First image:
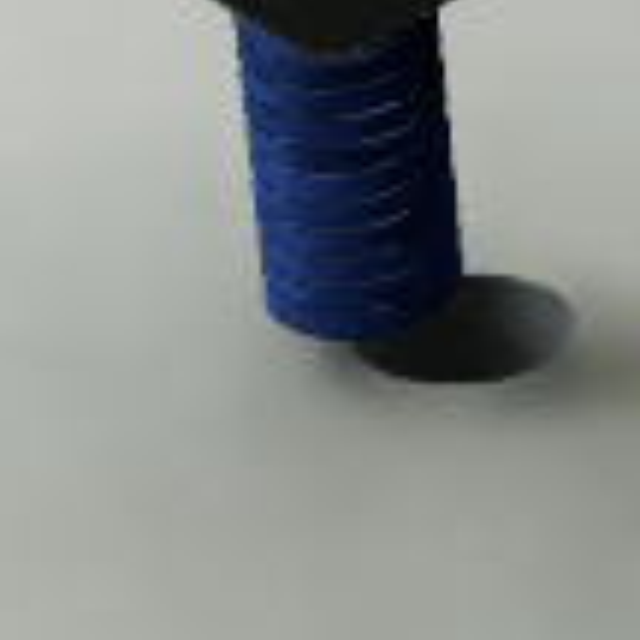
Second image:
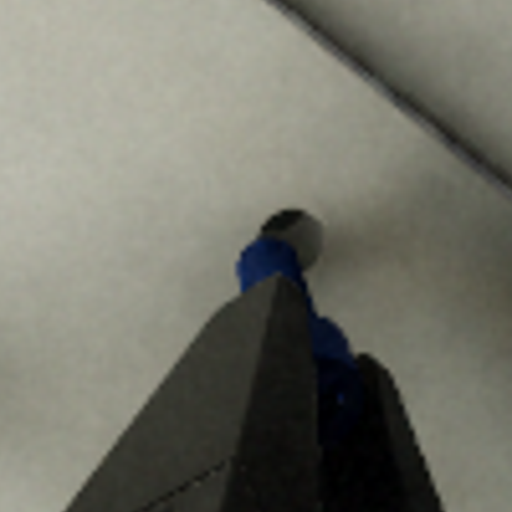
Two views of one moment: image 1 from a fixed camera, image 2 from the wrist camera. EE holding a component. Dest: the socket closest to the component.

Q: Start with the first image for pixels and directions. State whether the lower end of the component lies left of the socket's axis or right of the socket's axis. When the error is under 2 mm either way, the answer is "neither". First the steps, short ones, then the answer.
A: Leading end at [363, 284], socket at [465, 326]
Gap along the axis ≈ 2.1 mm
Pushed straight in, it lands at [367, 331]
Its miss has a component of 98.4 px left
Scale that way ≈ 25.19 px/mm
Offset = 98.4 / 25.19 = 3.9 mm
=> Left

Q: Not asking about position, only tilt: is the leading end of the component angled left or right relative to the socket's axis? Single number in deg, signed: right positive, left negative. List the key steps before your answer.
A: Leading end at [363, 284]
10 mm back along its center line: [341, 72]
If it were straight, that would be at [347, 57]
The difference has a component of 6.1 px left
At about 25.44 px/mm, that's 6.1 / 25.44 = 0.2 mm
Its back end leans asin(0.2 / 10) = 1° that way, so its leading end points right
=> 1

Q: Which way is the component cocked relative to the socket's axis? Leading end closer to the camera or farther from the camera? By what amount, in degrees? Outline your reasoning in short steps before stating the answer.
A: If it were straight, the component would be seen about 62° from end-on
It's seen about 56° from end-on
Its back end leans 62 - 56 = 6° closer to the camera, so its leading end points farther from the camera
=> Farther, 6°

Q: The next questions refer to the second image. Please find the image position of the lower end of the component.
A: [266, 262]

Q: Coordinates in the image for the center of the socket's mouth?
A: [291, 242]

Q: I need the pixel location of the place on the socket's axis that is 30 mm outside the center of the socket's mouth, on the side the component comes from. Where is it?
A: [334, 361]

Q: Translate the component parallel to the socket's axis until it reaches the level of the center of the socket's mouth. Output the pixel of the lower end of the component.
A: [264, 255]

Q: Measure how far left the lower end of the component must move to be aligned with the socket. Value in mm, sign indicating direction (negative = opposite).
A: -3.9

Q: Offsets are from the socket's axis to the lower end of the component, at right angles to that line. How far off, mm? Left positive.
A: 3.9 mm
